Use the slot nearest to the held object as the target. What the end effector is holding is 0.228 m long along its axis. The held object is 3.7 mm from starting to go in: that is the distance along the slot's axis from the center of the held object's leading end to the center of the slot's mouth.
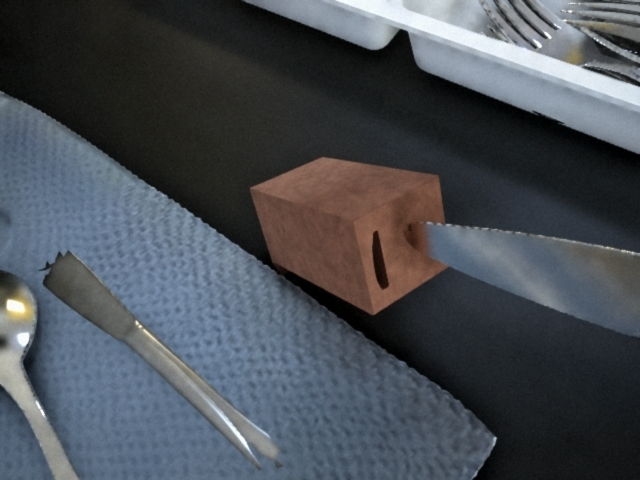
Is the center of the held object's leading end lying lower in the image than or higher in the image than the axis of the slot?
Higher
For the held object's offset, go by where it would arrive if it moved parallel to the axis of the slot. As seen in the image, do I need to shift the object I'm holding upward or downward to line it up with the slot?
downward
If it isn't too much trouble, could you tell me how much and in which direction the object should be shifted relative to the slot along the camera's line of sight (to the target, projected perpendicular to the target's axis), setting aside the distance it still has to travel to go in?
1.9 mm toward the camera
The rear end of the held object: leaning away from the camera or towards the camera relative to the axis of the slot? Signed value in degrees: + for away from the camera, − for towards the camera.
-1
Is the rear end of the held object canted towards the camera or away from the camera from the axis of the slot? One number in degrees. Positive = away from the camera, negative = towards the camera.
-1
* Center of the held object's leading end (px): [404, 232]
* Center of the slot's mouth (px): [378, 261]
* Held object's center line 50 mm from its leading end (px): [579, 285]
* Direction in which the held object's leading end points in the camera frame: [-0.55, -0.22, 0.81]
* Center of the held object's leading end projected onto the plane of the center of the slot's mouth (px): [395, 229]
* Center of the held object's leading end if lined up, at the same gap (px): [387, 265]
